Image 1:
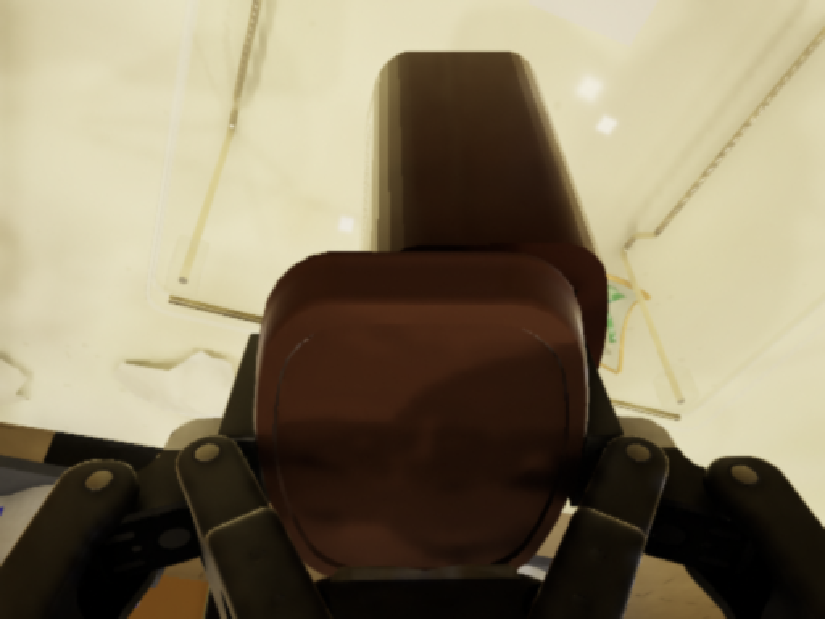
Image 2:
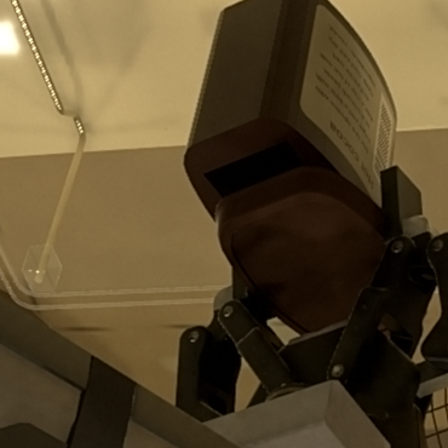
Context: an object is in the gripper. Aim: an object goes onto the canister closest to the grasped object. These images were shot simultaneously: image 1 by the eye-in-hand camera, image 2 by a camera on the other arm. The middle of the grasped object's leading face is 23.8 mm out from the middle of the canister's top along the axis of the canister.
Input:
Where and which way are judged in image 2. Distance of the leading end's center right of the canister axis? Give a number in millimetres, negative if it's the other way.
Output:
20.2
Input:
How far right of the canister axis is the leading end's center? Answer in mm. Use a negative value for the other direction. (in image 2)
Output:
20.2
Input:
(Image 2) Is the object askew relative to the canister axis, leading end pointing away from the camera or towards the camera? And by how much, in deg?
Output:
Towards, 3.9°
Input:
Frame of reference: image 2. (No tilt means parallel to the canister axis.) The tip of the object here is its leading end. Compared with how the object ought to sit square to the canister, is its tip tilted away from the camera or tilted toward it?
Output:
Toward it
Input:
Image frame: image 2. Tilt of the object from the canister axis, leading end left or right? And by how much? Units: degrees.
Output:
Left, 4.7°
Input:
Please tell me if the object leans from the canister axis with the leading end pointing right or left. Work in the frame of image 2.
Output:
Left
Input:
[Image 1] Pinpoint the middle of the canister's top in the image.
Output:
(476, 376)
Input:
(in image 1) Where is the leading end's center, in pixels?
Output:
(418, 428)
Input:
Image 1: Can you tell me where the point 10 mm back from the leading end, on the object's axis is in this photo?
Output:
(419, 463)
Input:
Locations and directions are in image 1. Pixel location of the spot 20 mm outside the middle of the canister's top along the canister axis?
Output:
(484, 440)
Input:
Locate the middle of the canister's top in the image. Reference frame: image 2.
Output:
(286, 211)
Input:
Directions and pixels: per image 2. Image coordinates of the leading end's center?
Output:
(327, 255)
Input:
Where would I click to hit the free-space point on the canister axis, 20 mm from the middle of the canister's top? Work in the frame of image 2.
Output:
(280, 242)
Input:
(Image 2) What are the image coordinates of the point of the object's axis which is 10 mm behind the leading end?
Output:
(327, 273)
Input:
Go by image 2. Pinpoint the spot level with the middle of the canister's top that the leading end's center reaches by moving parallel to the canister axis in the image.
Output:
(333, 217)
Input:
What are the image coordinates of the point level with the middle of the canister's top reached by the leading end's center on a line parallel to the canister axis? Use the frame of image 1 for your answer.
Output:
(415, 349)
